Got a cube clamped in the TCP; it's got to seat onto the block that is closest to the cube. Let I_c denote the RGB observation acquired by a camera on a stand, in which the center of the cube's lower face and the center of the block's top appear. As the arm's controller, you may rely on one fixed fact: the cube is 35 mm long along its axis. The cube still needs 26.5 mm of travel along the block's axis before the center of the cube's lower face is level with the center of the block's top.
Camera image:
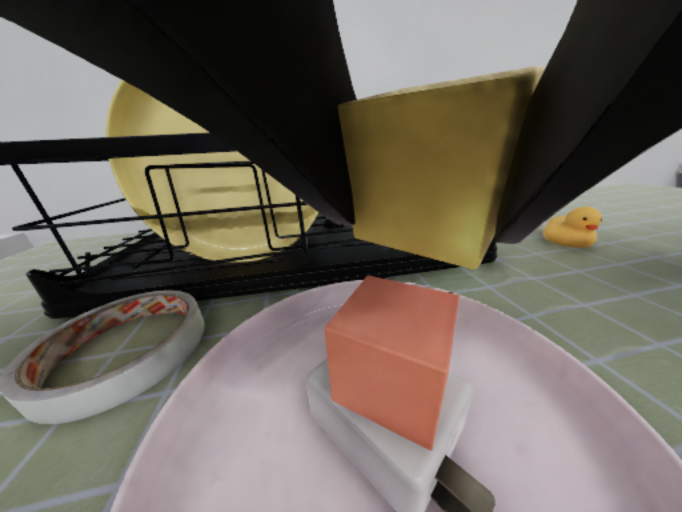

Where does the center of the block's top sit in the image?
(396, 309)
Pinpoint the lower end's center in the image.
(430, 224)
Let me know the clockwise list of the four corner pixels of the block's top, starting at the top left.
(367, 274), (460, 293), (449, 372), (322, 327)
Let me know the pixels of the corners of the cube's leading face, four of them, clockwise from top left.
(352, 239), (404, 196), (508, 209), (477, 272)
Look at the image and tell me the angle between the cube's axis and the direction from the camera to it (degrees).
62
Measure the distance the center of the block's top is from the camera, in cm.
8.1 cm
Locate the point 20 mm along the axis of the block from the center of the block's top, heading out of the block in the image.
(400, 254)
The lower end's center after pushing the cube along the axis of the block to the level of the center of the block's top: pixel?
(422, 296)
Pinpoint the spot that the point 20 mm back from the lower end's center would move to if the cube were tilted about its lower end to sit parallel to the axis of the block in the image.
(438, 152)
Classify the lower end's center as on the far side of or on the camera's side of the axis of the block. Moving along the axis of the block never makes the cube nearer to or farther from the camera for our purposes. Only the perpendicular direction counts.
Far side
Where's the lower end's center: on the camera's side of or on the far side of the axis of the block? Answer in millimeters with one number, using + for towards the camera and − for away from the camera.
-9.4
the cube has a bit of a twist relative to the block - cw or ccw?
cw
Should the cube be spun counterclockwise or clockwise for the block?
Counterclockwise
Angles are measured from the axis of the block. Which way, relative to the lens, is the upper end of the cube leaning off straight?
Toward the lens
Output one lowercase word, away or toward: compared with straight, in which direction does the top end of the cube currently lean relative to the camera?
toward
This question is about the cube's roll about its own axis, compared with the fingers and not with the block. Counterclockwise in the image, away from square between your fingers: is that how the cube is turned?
No
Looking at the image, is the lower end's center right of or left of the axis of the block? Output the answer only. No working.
Right
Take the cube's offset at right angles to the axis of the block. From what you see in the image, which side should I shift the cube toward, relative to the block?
The left
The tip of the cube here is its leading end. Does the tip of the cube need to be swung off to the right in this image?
No.
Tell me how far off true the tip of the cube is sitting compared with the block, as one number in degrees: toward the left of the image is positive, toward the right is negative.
-3°
